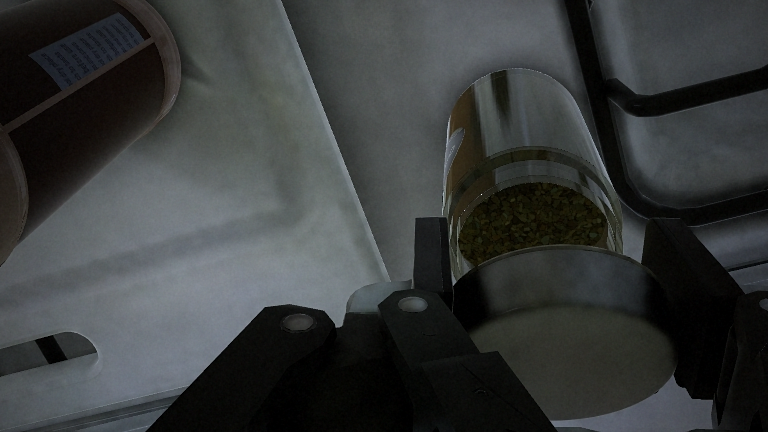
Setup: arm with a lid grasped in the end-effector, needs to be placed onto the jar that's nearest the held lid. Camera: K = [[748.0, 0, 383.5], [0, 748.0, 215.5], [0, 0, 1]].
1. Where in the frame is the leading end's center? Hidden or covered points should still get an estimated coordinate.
[552, 312]
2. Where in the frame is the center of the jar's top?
[534, 254]
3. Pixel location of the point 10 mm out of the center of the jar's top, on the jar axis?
[538, 276]
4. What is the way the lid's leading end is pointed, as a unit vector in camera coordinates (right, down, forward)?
[0.05, -0.75, 0.66]
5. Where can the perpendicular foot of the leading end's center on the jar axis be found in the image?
[543, 306]
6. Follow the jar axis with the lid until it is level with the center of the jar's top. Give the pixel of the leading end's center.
[543, 259]
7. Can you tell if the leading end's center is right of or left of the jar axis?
Right
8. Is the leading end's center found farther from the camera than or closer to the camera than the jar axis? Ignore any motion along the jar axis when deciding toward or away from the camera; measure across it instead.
Farther
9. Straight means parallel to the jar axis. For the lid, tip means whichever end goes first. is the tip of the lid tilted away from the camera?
no
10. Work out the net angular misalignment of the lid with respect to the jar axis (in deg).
23
